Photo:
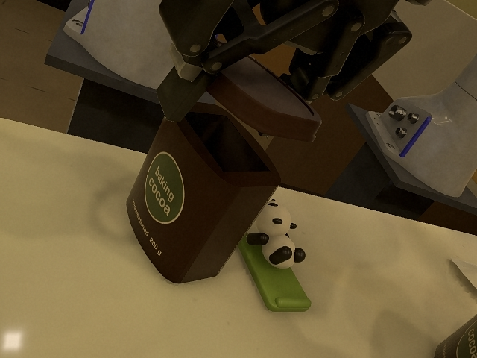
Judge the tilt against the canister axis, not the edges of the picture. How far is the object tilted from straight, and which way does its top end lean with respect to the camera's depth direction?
6 degrees, top end away from the camera
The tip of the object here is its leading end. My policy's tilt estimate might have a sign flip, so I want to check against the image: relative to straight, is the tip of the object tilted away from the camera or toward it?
The tip is tilted toward the camera.
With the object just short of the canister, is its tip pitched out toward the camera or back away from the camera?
Out toward the camera
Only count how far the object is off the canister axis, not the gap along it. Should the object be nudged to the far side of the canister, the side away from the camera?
Yes
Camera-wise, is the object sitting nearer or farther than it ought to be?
nearer
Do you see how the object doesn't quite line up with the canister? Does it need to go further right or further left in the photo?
It needs to go further right.
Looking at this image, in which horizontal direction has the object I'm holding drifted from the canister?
To the left.
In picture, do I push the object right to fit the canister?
Yes
